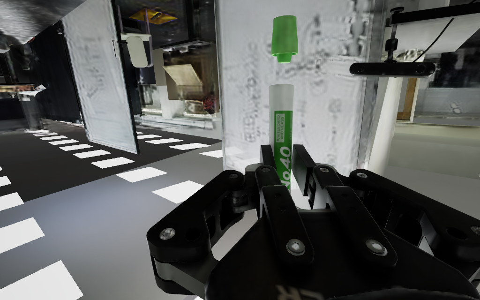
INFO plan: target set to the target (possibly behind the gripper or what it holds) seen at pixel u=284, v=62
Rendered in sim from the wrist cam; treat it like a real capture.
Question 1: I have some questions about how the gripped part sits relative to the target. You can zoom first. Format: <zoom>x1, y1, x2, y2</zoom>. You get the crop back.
<zoom>240, 30, 340, 130</zoom>
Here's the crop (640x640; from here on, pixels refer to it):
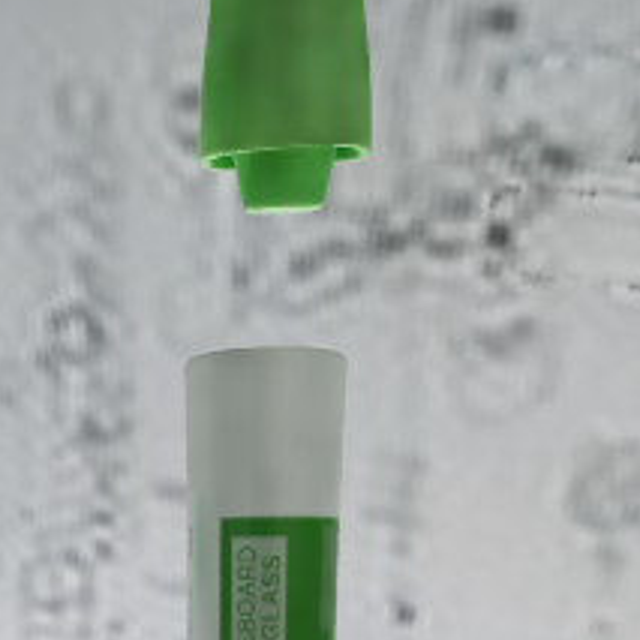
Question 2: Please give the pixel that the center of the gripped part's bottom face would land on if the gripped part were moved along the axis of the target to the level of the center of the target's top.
(266, 211)
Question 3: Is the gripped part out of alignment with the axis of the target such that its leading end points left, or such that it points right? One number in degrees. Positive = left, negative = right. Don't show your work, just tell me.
-0.2
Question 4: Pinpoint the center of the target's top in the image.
(283, 210)
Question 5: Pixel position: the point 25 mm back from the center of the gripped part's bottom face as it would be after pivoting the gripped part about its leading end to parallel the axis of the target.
(262, 575)
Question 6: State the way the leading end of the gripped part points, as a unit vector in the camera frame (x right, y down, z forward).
[-0.01, -0.99, -0.13]
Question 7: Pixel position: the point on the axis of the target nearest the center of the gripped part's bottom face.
(281, 357)
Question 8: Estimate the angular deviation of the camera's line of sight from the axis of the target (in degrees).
85.0°
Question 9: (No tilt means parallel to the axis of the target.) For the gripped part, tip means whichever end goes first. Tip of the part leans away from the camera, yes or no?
Yes
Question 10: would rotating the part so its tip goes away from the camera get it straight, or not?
no
